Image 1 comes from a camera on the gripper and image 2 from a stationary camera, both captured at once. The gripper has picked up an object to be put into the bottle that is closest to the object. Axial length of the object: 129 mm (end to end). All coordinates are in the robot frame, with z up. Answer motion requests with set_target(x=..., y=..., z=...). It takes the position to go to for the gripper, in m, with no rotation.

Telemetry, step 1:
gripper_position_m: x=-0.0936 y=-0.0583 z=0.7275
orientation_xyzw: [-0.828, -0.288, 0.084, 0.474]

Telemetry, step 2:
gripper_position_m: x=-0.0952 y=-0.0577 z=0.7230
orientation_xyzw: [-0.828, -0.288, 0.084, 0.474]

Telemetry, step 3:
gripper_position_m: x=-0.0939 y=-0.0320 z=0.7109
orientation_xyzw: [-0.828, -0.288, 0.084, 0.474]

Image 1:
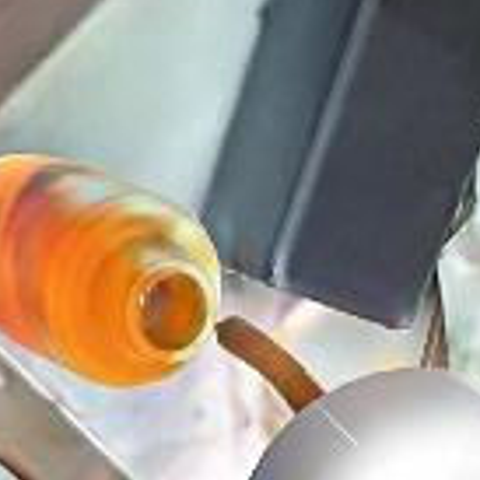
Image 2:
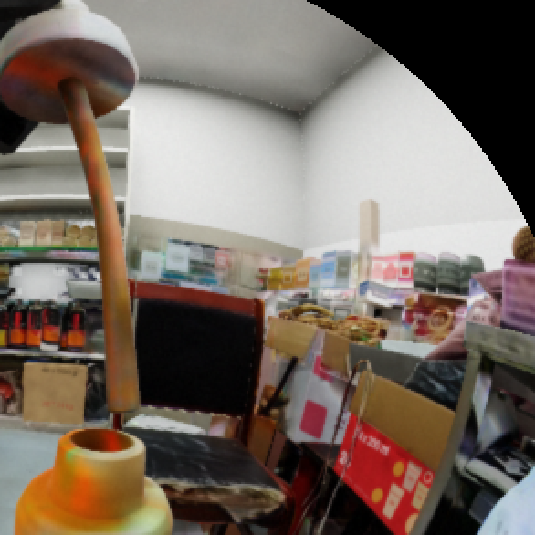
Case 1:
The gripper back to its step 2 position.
set_target(x=-0.0952, y=-0.0577, z=0.7230)
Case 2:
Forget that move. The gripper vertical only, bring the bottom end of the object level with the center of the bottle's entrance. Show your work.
Now at x=-0.0939 y=-0.0320 z=0.7109
Move by x=0.0000 y=0.0000 z=-0.0092
x: -0.0939 + 0.0000 = -0.0939
y: -0.0320 + 0.0000 = -0.0320
z: 0.7109 - 0.0092 = 0.7017
=> set_target(x=-0.0939, y=-0.0320, z=0.7017)
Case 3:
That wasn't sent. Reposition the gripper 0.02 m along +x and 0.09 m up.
set_target(x=-0.0739, y=-0.0320, z=0.8009)
